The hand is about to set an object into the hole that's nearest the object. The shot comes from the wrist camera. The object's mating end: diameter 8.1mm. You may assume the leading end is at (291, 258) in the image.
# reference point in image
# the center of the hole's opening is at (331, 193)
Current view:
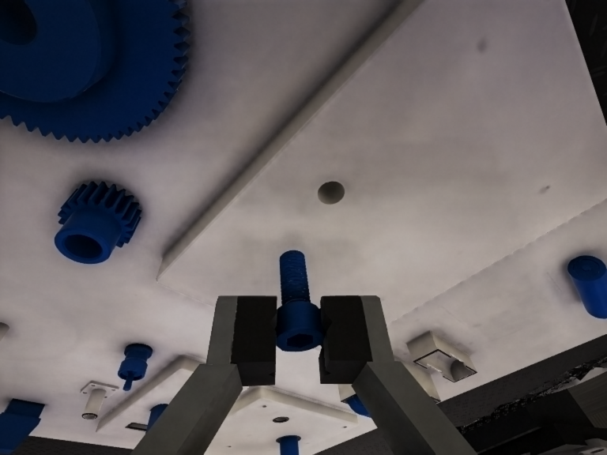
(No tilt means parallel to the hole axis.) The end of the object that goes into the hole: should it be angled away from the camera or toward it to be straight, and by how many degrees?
Away from the camera, 3°
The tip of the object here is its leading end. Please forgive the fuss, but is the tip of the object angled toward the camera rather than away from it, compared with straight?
Yes
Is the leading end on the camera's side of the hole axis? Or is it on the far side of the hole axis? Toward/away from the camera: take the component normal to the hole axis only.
far side
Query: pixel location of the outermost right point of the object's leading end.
(304, 255)
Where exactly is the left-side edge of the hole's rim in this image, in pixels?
(317, 195)
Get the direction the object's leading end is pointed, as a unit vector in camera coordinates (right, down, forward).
[-0.10, -0.68, 0.72]
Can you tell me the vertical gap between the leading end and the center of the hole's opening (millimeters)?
15.4 mm
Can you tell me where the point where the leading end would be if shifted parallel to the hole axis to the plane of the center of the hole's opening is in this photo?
(288, 227)
